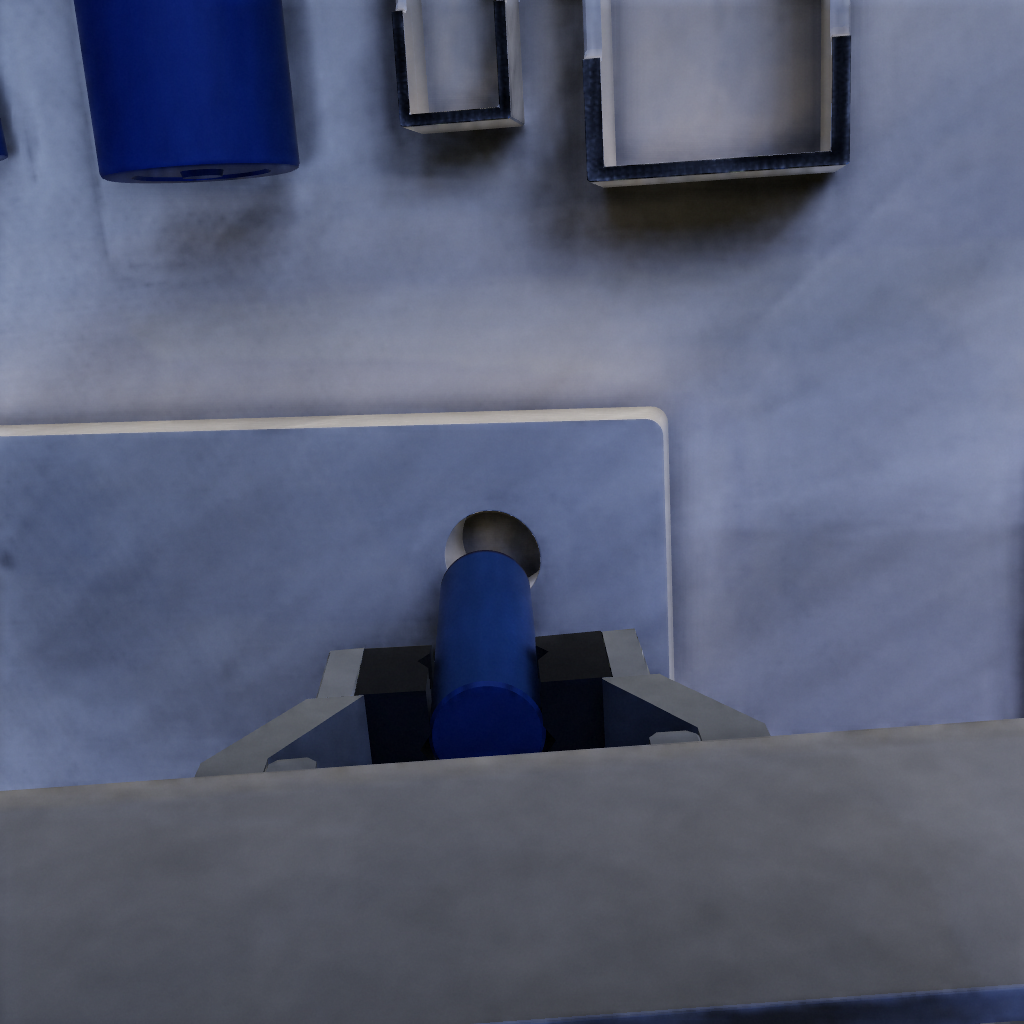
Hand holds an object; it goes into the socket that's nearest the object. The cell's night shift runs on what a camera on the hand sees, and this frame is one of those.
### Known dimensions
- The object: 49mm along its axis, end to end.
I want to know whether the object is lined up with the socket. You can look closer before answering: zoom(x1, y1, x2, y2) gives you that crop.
zoom(220, 490, 580, 850)
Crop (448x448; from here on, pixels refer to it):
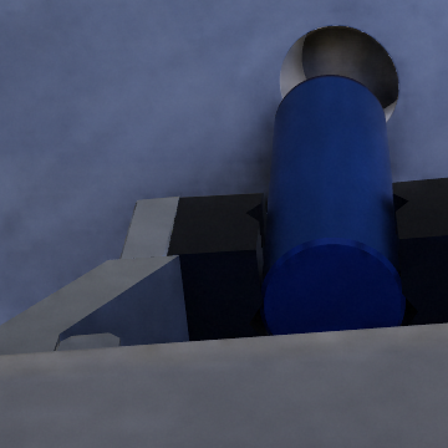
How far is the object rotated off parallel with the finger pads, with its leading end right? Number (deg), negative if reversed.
0
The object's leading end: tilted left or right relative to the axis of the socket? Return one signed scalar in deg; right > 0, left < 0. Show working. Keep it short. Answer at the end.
Leading end at [330, 125]
30 mm back along its center line: [331, 223]
If it were straight, that would be at [278, 201]
The difference has a component of 51.6 px right
At about 8.17 px/mm, that's 51.6 / 8.17 = 6.3 mm
Its back end leans asin(6.3 / 30) = 12° that way, so its leading end points left
Answer: -12
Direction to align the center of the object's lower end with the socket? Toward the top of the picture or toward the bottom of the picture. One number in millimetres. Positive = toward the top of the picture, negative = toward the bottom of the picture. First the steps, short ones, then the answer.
Leading end at [330, 125], socket at [338, 84]
Gap along the axis ≈ 5.5 mm
Pushed straight in, it lands at [338, 113]
Its miss has a component of 29.1 px toward the bottom of the picture
Scale that way ≈ 6.68 px/mm
Offset = 29.1 / 6.68 = 4.4 mm
Answer: +4.4
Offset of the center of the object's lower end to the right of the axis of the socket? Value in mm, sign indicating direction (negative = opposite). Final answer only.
-0.1
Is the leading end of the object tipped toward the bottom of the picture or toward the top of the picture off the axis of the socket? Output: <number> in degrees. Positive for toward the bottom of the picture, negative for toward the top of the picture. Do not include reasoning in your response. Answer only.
-5
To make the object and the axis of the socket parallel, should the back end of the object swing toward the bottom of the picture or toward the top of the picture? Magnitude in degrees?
5° up
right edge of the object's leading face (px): [386, 124]
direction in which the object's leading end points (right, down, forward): [-0.03, -0.32, 0.95]
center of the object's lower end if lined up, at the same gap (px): [330, 95]
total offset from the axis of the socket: 4.4 mm
